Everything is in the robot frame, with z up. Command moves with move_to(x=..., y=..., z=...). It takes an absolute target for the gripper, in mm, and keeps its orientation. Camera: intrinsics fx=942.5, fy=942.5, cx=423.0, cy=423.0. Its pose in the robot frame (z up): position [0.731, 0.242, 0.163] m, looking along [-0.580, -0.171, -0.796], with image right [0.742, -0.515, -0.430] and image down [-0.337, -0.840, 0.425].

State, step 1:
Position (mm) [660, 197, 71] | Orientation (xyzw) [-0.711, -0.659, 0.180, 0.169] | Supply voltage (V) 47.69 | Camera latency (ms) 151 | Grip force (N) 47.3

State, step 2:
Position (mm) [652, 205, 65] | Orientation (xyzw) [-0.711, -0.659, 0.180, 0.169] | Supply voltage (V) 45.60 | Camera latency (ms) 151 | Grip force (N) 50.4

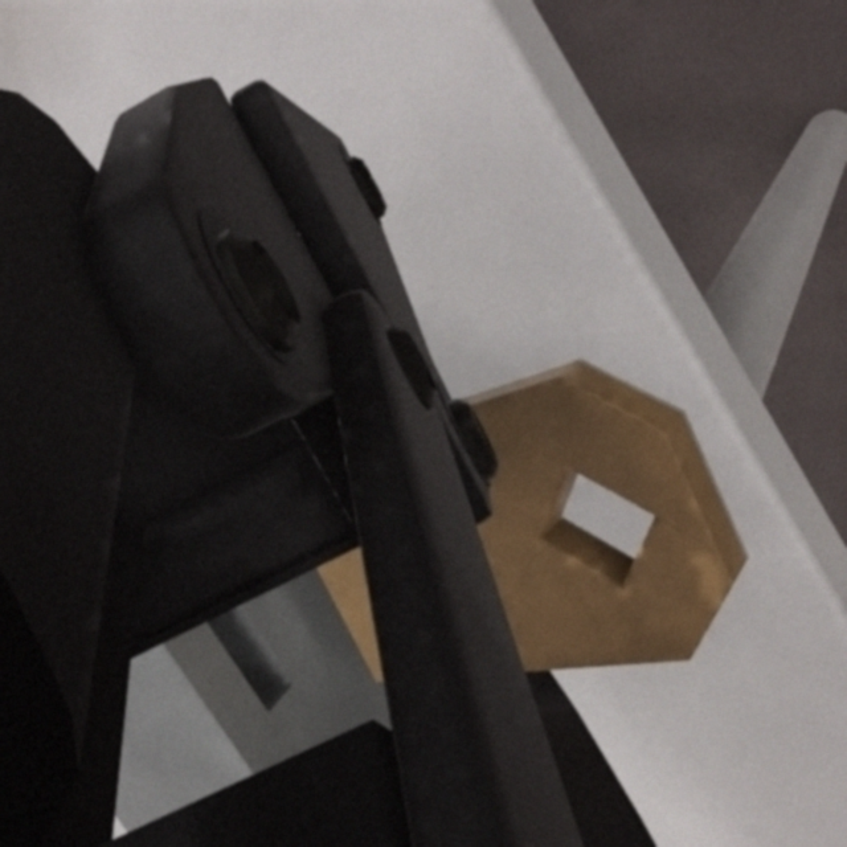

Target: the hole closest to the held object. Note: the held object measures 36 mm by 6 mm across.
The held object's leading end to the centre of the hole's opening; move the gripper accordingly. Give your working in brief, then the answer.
Now at [652, 205, 65]
Move by [-21, 3, 4]
x: 652 - 21 = 631
y: 205 + 3 = 208
z: 65 + 4 = 69
Answer: move_to(x=631, y=208, z=69)
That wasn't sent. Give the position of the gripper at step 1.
[660, 197, 71]
